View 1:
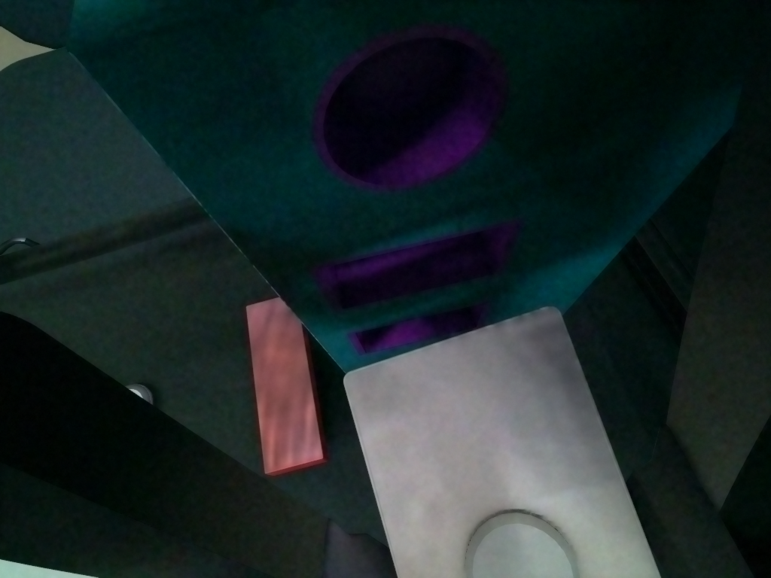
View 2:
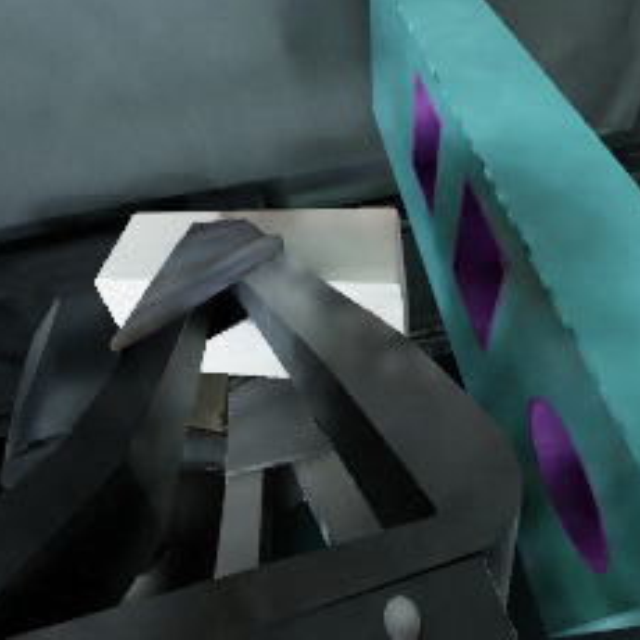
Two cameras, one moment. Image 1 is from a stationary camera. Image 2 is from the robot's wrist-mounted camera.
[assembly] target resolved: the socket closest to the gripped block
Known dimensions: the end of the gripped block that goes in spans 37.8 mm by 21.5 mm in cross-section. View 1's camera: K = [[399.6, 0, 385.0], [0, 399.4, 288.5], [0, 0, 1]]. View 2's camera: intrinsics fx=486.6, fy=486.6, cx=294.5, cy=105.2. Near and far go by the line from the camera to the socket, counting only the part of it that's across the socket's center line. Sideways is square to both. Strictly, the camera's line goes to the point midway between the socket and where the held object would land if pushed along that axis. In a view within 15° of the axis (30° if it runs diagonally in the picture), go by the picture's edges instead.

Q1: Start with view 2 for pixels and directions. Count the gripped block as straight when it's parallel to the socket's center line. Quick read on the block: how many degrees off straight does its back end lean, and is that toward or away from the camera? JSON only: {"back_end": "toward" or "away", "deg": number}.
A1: {"back_end": "away", "deg": 9}

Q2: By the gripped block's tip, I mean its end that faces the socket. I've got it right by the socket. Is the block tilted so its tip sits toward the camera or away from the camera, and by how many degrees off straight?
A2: Tip toward the camera, 9°

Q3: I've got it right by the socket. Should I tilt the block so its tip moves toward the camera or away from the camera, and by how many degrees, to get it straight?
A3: Tip away from the camera, 9°

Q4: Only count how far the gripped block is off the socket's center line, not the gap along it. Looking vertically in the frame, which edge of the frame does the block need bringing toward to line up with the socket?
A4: The top edge

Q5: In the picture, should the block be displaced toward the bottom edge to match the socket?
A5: No

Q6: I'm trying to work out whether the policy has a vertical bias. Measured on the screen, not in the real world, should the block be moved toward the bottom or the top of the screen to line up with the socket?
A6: Top

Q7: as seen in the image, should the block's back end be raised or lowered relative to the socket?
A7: it should be lowered.

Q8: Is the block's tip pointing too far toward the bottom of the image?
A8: Yes

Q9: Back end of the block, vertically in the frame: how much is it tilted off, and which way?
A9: 10°, up
